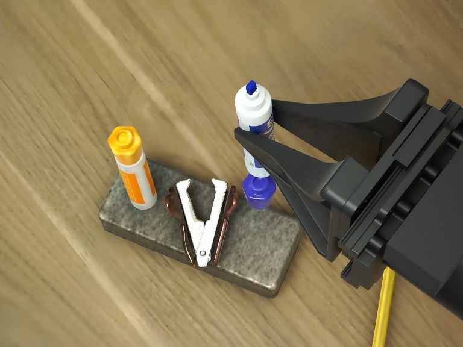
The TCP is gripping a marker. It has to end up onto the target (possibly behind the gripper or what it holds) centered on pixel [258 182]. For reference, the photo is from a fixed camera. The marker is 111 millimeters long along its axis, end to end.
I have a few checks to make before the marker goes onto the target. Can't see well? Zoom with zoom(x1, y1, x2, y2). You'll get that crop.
zoom(210, 120, 310, 220)
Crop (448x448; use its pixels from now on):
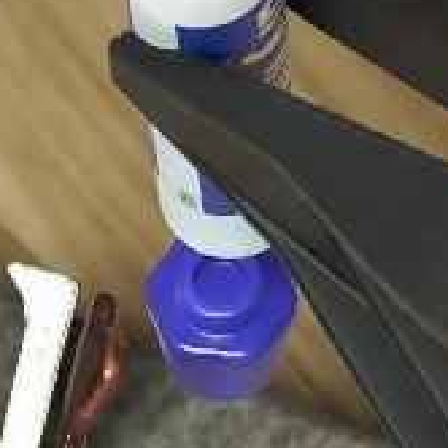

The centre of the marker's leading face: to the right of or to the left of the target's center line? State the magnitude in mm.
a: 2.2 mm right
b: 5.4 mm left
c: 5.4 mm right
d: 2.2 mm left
a

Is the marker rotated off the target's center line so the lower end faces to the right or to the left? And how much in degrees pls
1 degree right

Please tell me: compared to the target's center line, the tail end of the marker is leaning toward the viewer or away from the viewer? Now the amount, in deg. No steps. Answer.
1 degree away
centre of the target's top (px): (219, 278)
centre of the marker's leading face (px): (231, 190)
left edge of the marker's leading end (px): (159, 195)
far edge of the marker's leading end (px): (227, 122)
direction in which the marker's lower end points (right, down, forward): [0.07, 0.32, 0.95]
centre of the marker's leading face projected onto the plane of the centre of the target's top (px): (236, 269)
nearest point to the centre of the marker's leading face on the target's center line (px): (214, 199)
